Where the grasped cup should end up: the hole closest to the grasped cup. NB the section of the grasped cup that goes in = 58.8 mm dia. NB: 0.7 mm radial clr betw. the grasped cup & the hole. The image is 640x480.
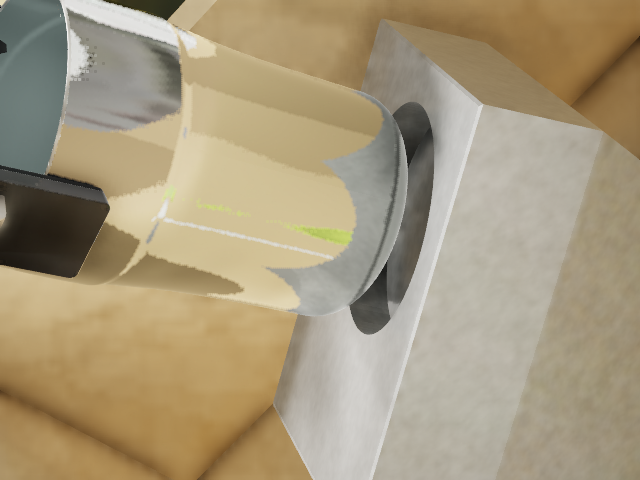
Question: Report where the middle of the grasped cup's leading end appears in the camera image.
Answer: (355, 209)

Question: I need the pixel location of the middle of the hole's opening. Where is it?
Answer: (388, 217)

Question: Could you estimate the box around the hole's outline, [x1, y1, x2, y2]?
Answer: [347, 101, 434, 333]

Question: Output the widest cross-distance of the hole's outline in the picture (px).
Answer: 237

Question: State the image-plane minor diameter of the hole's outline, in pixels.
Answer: 74

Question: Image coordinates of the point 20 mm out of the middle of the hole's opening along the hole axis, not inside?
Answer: (314, 202)

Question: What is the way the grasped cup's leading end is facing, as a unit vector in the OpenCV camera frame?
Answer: [0.85, 0.21, 0.49]

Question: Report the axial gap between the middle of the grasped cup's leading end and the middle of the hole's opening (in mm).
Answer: 7

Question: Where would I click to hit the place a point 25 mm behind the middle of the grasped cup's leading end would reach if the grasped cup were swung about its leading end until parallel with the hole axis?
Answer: (263, 190)

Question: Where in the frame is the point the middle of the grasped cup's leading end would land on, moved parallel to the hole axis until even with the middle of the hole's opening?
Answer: (379, 214)

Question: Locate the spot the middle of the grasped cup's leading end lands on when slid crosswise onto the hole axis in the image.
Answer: (364, 212)

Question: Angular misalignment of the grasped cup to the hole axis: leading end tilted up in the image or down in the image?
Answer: down

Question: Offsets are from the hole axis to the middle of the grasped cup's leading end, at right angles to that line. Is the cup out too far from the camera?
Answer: Yes

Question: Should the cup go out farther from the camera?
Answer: No

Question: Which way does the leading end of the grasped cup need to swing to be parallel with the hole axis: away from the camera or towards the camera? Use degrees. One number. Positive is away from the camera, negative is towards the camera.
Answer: -13

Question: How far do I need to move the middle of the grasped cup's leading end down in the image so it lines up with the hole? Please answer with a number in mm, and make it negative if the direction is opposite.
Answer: 0

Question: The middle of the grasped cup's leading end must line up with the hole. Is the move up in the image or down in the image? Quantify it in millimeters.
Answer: 0 mm
